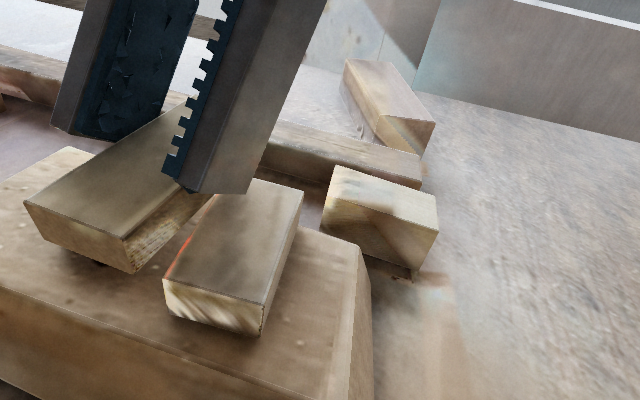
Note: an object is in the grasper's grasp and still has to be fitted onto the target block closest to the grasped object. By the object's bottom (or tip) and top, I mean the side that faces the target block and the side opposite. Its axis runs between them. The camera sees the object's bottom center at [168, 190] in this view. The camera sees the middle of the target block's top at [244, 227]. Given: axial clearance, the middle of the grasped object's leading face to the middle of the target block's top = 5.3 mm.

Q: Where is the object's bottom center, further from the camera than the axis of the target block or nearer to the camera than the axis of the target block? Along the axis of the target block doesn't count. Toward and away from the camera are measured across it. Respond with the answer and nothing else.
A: Further
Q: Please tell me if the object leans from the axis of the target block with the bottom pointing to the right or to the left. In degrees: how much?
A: Right, 2.0°
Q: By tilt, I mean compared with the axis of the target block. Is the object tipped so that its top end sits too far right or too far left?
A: left
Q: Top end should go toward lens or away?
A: away
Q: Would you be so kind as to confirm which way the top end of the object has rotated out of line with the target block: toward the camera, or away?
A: Toward
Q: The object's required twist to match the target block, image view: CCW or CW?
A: CCW
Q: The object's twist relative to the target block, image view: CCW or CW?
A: CW
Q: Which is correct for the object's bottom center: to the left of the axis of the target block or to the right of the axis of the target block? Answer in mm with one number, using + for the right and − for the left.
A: -18.9
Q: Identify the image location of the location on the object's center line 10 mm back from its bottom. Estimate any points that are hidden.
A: [163, 160]
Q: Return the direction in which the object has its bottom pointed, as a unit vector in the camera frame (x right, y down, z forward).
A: [-0.15, 0.70, 0.70]
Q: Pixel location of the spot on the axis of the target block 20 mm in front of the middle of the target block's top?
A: [247, 166]
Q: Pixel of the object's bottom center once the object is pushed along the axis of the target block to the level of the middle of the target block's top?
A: [170, 205]
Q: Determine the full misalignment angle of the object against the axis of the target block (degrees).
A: 4.9°
